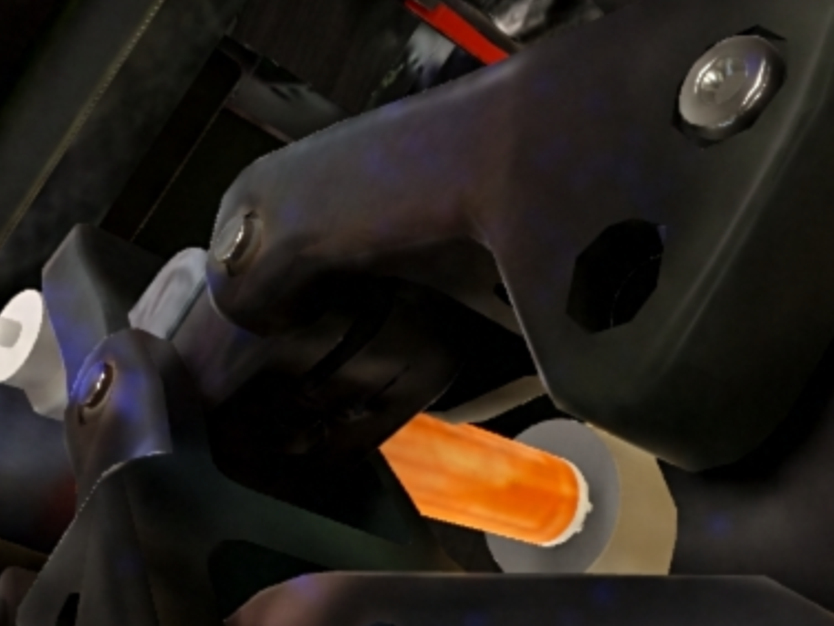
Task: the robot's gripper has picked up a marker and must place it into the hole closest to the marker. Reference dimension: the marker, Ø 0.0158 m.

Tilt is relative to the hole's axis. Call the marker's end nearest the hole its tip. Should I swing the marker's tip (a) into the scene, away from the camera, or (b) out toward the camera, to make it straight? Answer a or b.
a

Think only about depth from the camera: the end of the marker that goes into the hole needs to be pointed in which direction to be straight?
Away from the camera

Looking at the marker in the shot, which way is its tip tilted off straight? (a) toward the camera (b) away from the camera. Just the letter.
a

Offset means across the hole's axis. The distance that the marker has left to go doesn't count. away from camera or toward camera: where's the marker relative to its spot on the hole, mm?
toward camera, 5.5 mm

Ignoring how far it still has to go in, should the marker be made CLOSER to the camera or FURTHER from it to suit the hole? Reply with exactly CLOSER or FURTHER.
FURTHER
